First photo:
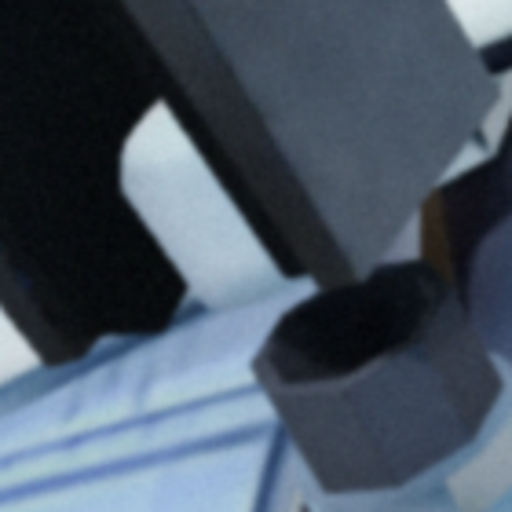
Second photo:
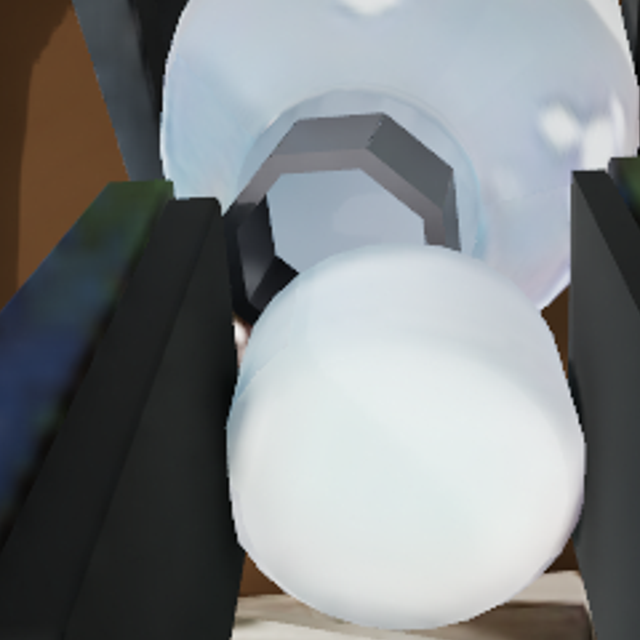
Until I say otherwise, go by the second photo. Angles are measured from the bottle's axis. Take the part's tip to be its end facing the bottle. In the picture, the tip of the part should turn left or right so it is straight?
right
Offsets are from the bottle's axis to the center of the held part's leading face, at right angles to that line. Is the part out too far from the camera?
Yes
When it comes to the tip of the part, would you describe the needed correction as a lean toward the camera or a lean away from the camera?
Toward
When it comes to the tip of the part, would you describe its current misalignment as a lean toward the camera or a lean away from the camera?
Away
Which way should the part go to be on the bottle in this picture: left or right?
left
